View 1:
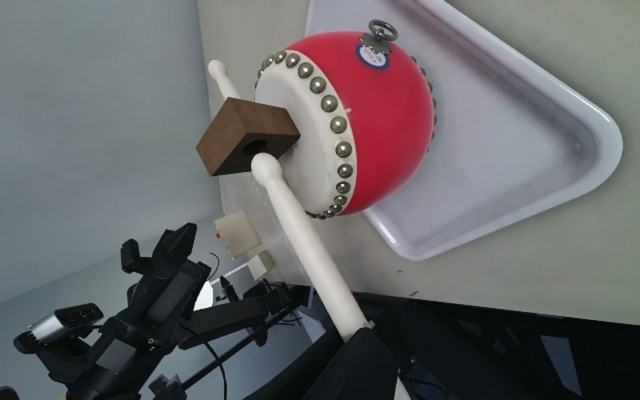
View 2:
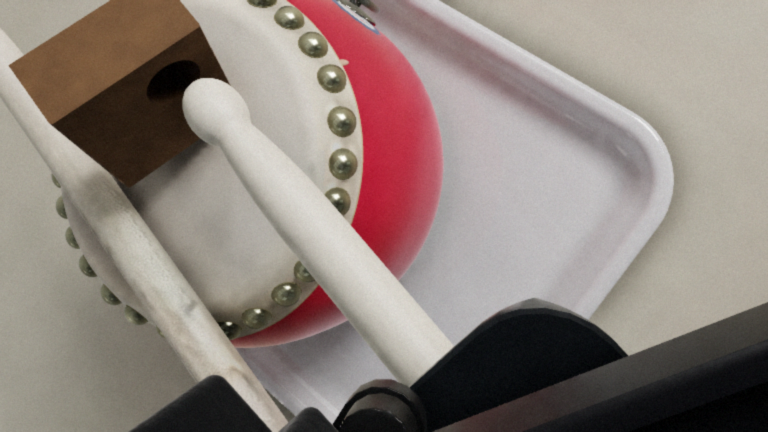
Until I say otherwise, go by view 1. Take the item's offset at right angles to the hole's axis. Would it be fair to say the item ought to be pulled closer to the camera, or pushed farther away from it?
pushed

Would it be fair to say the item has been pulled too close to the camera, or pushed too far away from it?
pulled

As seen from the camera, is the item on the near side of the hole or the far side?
near
